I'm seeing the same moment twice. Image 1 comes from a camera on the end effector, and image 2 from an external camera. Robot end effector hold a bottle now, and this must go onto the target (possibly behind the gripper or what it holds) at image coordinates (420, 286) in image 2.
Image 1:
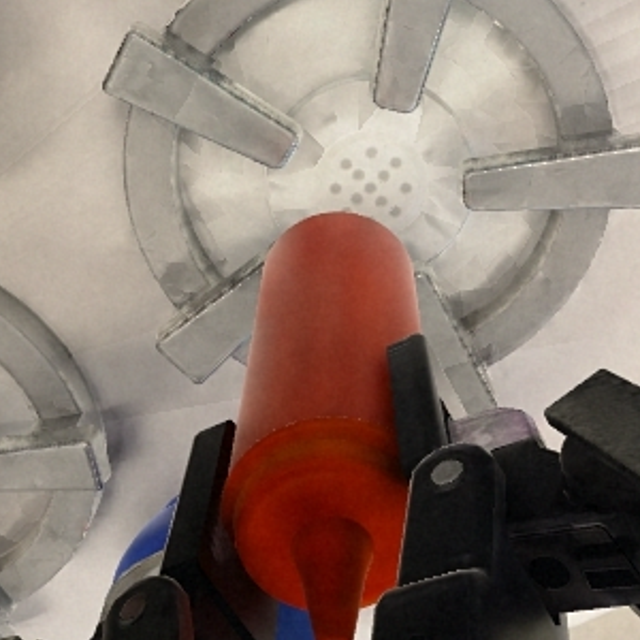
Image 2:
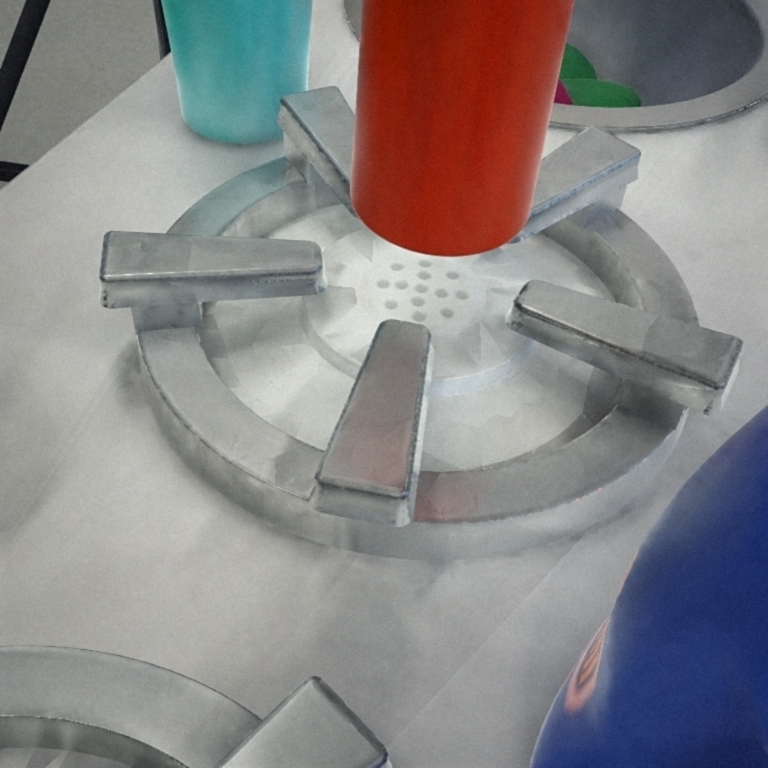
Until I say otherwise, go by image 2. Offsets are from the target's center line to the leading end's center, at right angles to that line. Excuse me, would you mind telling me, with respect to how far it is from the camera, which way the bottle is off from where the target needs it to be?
Too near the camera
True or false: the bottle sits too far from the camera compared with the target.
False
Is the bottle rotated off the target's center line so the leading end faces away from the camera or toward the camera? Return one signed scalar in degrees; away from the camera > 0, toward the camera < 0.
1
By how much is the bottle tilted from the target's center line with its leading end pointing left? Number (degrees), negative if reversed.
1
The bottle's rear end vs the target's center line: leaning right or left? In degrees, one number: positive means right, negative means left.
1
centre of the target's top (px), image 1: (370, 186)
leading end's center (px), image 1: (338, 280)
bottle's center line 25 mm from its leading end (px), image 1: (337, 330)
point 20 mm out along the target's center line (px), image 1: (372, 212)
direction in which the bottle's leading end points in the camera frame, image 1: [-0.03, -0.42, 0.91]
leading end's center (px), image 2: (439, 201)
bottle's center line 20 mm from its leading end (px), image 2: (452, 111)
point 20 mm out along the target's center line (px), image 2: (427, 216)
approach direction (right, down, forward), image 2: [-0.05, 0.69, 0.72]
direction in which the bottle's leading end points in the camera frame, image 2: [-0.07, 0.68, 0.73]
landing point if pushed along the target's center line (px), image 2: (425, 329)
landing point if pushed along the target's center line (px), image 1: (339, 228)
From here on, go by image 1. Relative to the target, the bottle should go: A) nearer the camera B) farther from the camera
A
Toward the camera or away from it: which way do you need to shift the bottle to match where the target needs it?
Toward
